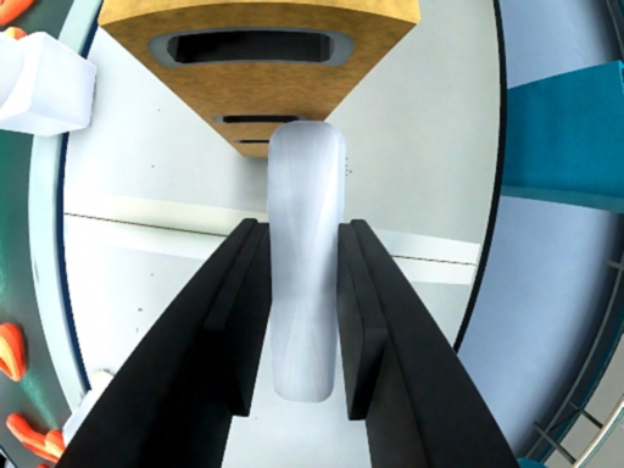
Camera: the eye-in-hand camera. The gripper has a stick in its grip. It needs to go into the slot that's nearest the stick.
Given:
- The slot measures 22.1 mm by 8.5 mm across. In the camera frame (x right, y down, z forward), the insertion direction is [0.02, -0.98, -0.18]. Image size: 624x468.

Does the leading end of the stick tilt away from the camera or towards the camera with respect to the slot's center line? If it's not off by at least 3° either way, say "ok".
ok
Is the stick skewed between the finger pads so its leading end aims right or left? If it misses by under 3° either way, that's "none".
none
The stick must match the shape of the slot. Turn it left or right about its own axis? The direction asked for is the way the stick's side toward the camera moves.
Right
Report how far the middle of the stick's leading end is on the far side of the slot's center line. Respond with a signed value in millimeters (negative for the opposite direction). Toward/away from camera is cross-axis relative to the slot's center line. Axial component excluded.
-3.5
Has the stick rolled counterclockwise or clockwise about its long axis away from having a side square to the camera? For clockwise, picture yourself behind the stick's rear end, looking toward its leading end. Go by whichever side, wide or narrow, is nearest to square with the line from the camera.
Counterclockwise
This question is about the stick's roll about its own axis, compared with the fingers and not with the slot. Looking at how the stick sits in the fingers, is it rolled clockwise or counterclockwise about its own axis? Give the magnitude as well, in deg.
5° counterclockwise
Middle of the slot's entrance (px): (260, 119)
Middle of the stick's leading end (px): (307, 121)
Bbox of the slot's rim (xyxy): [221, 115, 299, 122]
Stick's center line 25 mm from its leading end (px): (305, 214)
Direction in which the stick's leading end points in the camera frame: [0.02, -0.99, -0.16]
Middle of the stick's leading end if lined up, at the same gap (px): (260, 123)
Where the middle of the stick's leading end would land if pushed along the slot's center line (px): (307, 116)
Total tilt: 1°
